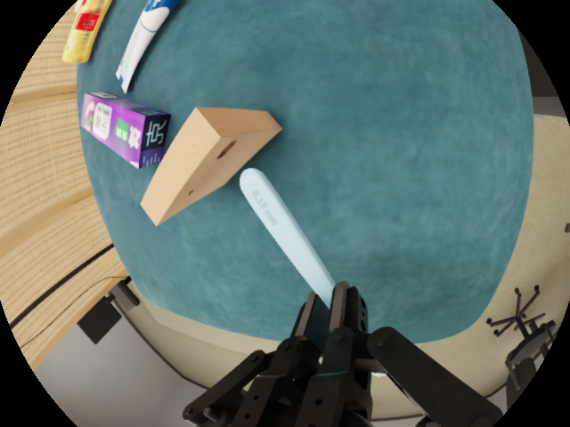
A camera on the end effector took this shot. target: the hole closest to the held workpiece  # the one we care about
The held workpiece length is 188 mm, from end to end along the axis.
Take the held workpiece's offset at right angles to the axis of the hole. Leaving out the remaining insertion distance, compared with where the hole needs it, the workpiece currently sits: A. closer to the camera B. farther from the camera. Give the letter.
A
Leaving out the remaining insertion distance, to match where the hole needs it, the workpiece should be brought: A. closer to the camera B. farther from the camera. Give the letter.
B
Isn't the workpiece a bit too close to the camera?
Yes
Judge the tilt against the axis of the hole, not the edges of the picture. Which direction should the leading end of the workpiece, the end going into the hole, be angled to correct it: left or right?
left
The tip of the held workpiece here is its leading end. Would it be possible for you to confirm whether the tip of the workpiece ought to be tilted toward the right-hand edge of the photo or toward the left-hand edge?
It ought to be tilted toward the left-hand edge.
